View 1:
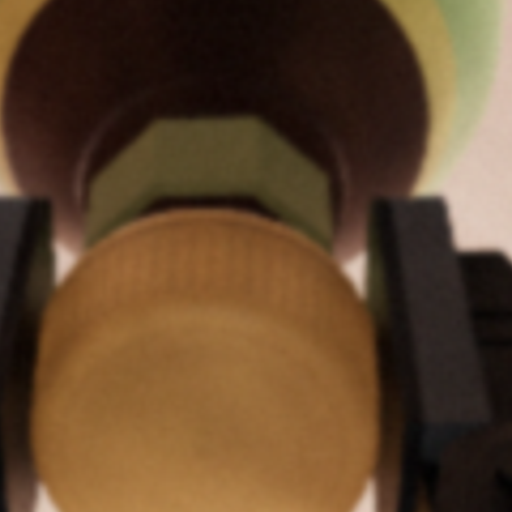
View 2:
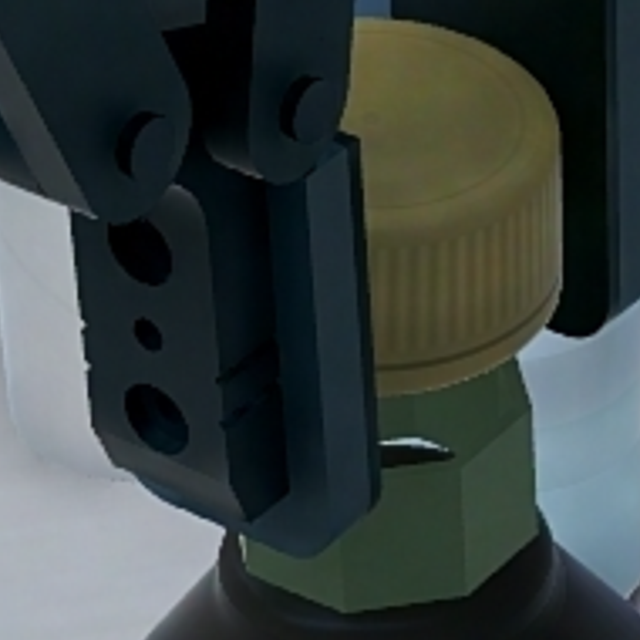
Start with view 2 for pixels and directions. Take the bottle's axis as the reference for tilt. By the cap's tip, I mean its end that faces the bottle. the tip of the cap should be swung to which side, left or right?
right
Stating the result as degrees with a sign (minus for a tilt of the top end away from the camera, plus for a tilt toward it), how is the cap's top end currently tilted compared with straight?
+3°
